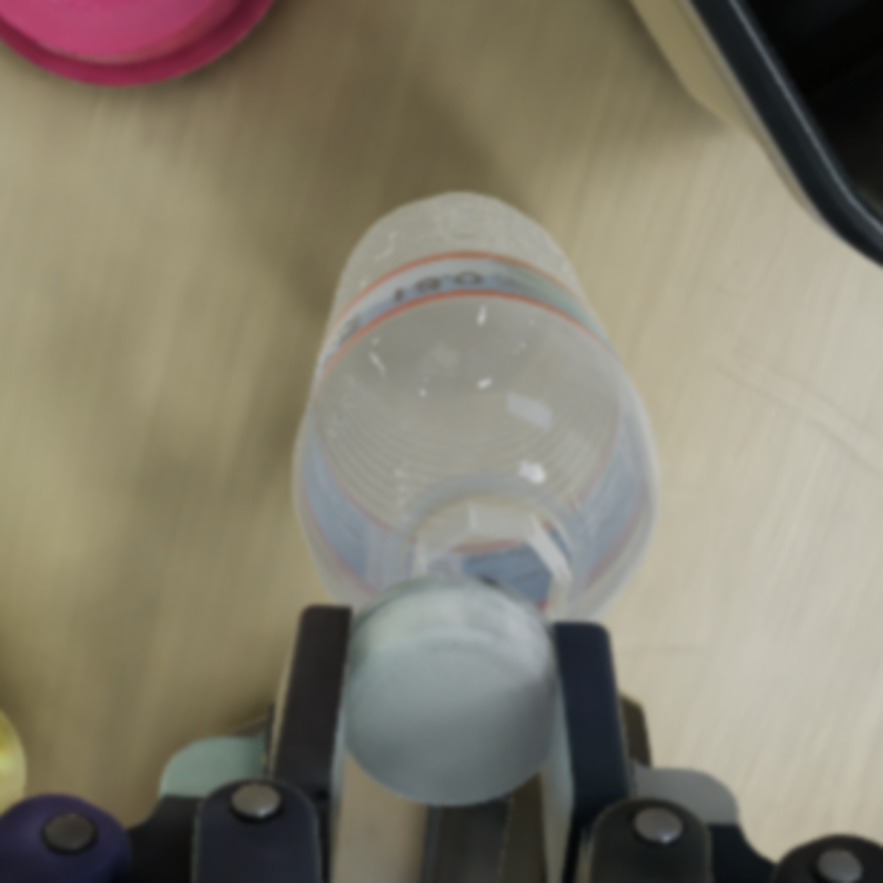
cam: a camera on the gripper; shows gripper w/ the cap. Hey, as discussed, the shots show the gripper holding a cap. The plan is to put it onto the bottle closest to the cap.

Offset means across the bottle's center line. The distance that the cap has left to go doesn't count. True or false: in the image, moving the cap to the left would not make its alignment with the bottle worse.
False
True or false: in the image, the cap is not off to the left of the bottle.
False
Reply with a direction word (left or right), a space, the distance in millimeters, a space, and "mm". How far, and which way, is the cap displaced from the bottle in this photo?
left 6.0 mm
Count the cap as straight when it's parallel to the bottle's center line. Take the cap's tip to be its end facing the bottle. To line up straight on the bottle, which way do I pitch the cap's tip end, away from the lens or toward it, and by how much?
Away from the lens, 6.8°
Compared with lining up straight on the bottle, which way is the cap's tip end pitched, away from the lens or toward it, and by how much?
Toward the lens, 6.8°
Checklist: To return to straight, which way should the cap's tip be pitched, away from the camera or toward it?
The tip should be pitched 6.8° away from the camera.
